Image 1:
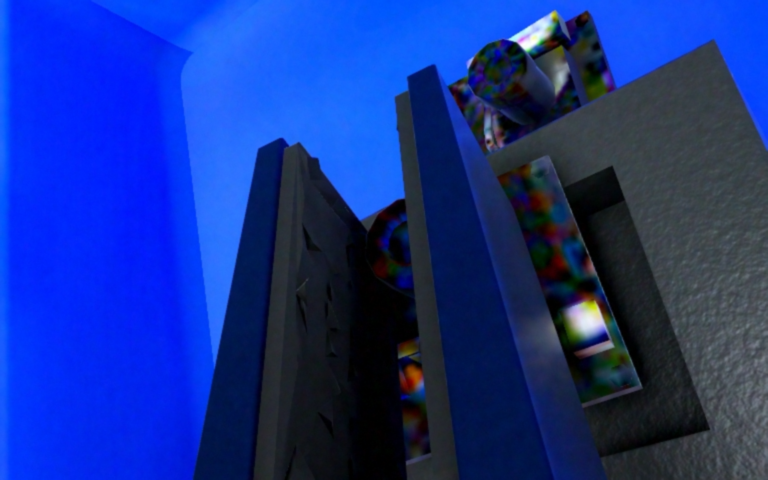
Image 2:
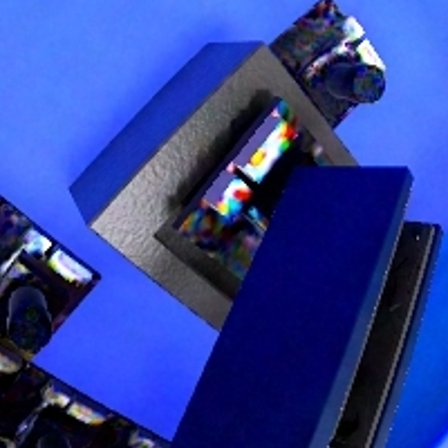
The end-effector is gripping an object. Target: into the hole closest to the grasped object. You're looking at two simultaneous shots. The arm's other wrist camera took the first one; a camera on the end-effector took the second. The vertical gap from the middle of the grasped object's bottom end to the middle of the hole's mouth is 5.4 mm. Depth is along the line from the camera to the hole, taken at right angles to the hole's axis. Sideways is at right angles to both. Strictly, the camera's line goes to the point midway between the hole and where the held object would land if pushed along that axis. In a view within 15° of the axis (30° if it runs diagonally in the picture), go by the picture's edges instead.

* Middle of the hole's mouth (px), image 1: (529, 333)
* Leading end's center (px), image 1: (476, 311)
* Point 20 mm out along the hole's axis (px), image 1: (465, 315)
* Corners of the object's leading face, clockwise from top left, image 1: (347, 250), (552, 162), (642, 388), (396, 468)
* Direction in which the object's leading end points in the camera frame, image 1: [0.42, 0.34, 0.84]
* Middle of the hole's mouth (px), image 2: (258, 224)
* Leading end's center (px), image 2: (268, 203)
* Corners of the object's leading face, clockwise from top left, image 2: (275, 95), (345, 185), (262, 295), (171, 226)
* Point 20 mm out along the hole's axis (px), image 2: (297, 249)
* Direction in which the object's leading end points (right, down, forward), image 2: [-0.63, -0.36, 0.69]
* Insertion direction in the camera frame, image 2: [-0.49, -0.28, 0.83]
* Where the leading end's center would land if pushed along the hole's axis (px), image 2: (258, 197)
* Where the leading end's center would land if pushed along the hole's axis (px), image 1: (492, 315)

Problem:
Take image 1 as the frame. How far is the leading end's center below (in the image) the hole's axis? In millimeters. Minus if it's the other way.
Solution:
-1.1

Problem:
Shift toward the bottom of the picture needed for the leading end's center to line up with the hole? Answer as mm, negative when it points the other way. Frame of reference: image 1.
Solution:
1.1

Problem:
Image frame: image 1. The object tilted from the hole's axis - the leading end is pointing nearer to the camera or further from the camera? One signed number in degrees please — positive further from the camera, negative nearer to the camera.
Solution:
8

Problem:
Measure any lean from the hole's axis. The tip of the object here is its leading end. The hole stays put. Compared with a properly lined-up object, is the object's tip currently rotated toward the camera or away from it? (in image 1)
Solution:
The tip is rotated 8° away from the camera.

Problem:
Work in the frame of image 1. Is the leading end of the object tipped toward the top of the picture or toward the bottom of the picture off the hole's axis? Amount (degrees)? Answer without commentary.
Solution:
Down, 9 degrees

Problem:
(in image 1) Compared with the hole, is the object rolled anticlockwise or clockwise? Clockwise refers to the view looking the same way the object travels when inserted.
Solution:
Anticlockwise

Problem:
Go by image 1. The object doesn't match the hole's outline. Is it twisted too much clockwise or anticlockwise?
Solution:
anticlockwise

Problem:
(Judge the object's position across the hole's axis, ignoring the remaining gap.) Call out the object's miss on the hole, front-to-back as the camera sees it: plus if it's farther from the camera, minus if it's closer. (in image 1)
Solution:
+7.0 mm

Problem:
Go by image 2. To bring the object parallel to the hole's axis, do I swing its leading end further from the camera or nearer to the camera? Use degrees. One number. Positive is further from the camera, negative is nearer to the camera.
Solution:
12

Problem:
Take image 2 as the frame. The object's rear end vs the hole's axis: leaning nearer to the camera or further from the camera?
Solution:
Further
